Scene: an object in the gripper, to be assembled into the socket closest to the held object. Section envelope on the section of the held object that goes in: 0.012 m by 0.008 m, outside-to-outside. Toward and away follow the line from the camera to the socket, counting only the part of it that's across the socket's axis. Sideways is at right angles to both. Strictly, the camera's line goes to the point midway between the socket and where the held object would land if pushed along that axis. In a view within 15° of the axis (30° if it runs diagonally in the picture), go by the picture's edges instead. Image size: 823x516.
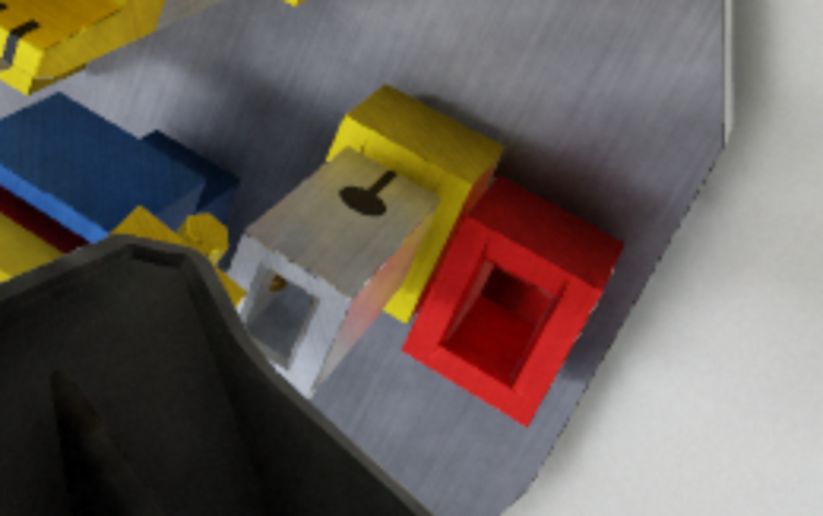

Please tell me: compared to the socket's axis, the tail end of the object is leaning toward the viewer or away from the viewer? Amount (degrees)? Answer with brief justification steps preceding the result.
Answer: Leading end at (198, 245)
10 mm back along its center line: (176, 271)
If it were straight, that would be at (166, 270)
The difference has a component of 6.8 px toward the viewer
At about 5.05 px/mm, that's 6.8 / 5.05 = 1.3 mm
Its tail end leans asin(1.3 / 10) = 7° that way, so its leading end points away from the viewer
Answer: 7° toward
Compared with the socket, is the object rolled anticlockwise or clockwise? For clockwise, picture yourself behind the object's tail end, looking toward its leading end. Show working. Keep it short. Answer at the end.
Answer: Across its leading end, its midline runs from (185, 235) to (211, 256)
Matched to the socket, that would run from (183, 238) to (213, 253)
So it's rolled about 14° clockwise
Answer: clockwise
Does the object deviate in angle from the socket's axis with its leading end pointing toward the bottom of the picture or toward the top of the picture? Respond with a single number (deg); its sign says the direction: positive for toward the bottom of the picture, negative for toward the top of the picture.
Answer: -7
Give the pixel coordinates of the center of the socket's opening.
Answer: (274, 317)
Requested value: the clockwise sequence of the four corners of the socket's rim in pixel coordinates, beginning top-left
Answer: (261, 266), (316, 300), (287, 367), (234, 334)
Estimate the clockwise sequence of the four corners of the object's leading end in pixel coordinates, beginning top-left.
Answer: (205, 209), (231, 230), (191, 281), (165, 260)
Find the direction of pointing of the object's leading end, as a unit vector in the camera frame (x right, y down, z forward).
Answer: [0.27, -0.24, 0.93]
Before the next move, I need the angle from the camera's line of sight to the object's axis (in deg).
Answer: 31
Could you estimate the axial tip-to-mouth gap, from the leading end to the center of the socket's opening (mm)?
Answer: 3.5
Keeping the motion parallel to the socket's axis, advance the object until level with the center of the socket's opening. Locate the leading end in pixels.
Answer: (208, 237)
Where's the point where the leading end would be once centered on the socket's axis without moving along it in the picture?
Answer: (265, 327)
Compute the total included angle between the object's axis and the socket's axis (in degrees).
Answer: 10
